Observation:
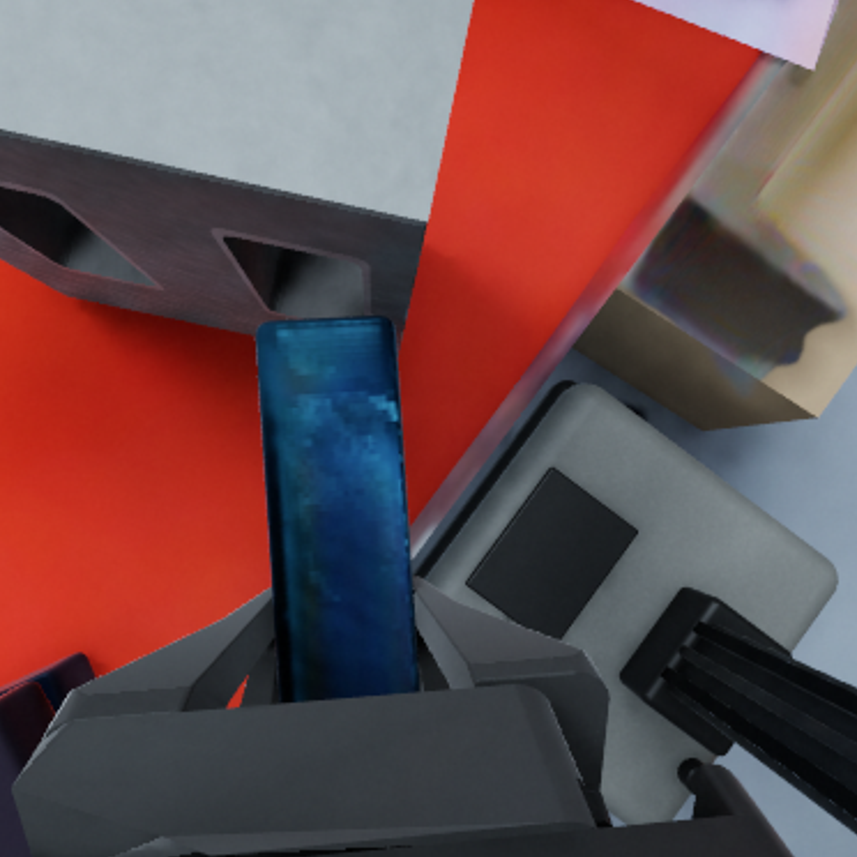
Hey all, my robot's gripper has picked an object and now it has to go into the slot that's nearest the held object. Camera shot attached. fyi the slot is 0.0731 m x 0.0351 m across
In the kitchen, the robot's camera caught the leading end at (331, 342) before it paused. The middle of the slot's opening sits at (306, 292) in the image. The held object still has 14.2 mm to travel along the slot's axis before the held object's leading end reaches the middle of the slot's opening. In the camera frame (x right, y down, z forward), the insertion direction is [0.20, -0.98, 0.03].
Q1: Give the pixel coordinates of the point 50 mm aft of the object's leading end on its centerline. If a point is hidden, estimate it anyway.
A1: (342, 513)
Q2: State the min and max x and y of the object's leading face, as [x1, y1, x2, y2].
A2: [255, 311, 391, 364]
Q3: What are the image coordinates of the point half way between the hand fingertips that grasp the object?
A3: (346, 602)
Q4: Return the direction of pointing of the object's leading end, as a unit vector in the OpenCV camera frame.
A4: [-0.07, -1.00, 0.00]
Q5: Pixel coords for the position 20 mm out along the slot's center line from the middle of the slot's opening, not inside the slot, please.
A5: (293, 357)
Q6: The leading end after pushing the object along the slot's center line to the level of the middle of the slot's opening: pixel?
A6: (341, 295)
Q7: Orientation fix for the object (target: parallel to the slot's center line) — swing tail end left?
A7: yes
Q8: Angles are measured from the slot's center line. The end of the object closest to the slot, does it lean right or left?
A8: It leans left.
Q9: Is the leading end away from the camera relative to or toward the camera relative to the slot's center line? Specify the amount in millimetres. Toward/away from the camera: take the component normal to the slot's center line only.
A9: Can't tell exactly from this view: somewhere between 11.0 mm toward and 1.0 mm away. A closer look or another angle would help.
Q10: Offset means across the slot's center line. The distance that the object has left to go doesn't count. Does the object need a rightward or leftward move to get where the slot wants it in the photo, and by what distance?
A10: Leftward, 10.1 mm
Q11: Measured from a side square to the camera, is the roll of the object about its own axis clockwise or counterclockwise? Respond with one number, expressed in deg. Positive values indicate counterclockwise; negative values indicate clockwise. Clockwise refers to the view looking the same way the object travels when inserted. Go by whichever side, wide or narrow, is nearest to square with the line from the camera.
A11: 2
